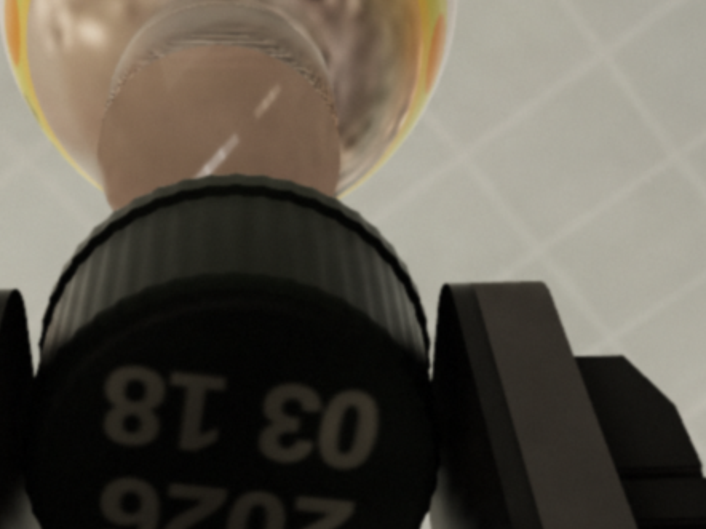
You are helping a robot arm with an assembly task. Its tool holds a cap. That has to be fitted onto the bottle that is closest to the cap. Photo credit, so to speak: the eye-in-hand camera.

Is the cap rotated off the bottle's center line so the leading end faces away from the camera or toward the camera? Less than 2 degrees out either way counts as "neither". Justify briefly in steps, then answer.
If it were straight, the cap would be seen about 32° from end-on
It's seen about 29° from end-on
Its tail end leans 32 - 29 = 3° toward the camera, so its leading end points away from the camera
Answer: away
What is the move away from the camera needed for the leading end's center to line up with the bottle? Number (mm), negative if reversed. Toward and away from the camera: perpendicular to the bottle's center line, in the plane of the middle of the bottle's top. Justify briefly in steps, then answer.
Leading end at (236, 350), bottle at (219, 161)
Gap along the axis ≈ 31.7 mm
Pushed straight on, it lands at (238, 188)
Its miss has a component of 26.2 px away from the camera
Scale that way ≈ 8.92 px/mm
Offset = 26.2 / 8.92 = 2.9 mm
Answer: -2.9
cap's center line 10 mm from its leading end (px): (234, 418)
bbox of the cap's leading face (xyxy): [43, 171, 426, 510]
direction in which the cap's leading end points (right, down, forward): [-0.04, -0.36, 0.93]
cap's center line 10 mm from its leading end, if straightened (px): (235, 423)
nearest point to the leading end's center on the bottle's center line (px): (211, 317)
